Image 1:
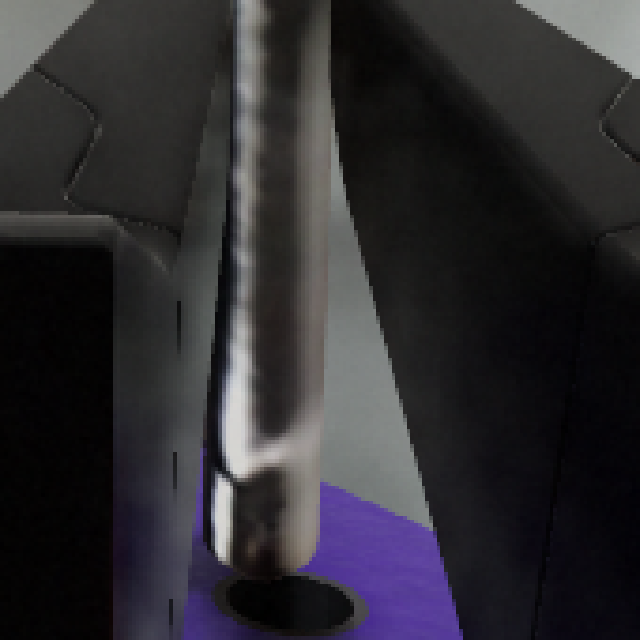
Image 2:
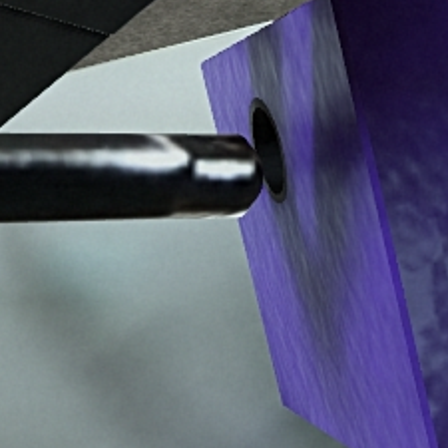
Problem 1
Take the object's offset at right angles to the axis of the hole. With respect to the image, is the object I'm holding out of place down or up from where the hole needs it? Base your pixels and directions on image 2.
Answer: down
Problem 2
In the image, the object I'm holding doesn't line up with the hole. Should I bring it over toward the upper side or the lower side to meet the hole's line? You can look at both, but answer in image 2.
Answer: upper
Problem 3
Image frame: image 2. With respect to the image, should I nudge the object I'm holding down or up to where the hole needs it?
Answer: up
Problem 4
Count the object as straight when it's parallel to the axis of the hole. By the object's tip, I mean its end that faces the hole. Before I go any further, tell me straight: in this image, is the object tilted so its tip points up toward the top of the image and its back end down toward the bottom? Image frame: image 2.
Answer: No
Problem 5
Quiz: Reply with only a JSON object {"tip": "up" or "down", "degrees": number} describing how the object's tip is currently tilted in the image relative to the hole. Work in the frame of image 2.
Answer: {"tip": "down", "degrees": 12.7}
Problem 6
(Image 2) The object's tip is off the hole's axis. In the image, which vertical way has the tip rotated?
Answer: Down
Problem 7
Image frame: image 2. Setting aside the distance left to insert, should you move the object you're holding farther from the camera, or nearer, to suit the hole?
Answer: Farther
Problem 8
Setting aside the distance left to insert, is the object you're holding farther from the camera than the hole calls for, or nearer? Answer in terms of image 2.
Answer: Nearer
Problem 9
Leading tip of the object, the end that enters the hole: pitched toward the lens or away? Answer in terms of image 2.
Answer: Away
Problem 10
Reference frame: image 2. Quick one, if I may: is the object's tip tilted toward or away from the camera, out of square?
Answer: Away
